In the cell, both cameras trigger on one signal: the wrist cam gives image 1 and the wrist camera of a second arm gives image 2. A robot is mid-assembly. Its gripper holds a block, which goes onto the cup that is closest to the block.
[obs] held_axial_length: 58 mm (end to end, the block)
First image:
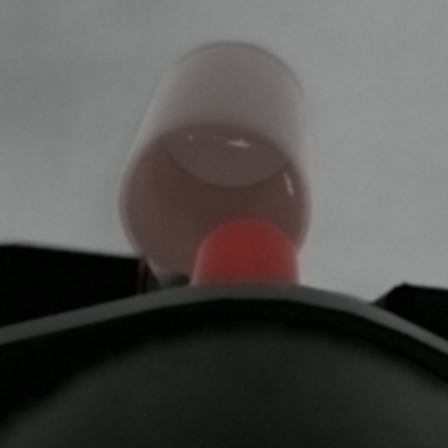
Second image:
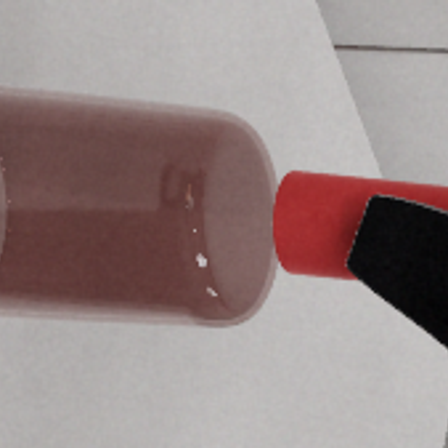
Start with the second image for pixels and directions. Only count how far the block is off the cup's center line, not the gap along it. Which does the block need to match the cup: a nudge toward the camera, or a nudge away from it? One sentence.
It needs a nudge away from the camera.

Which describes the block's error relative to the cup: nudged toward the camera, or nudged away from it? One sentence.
It's nudged toward the camera.

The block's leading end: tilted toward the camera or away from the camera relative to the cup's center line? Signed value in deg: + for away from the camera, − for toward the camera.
0
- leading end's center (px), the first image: (247, 263)
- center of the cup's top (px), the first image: (213, 221)
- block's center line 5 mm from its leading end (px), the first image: (247, 272)
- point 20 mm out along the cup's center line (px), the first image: (207, 256)
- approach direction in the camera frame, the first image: [0.03, -0.51, 0.86]
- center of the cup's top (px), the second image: (246, 223)
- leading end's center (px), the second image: (291, 222)
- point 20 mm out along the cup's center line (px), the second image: (314, 228)
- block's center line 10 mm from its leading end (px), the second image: (326, 226)
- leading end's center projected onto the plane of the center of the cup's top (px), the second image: (229, 217)
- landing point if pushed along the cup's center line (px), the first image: (249, 232)
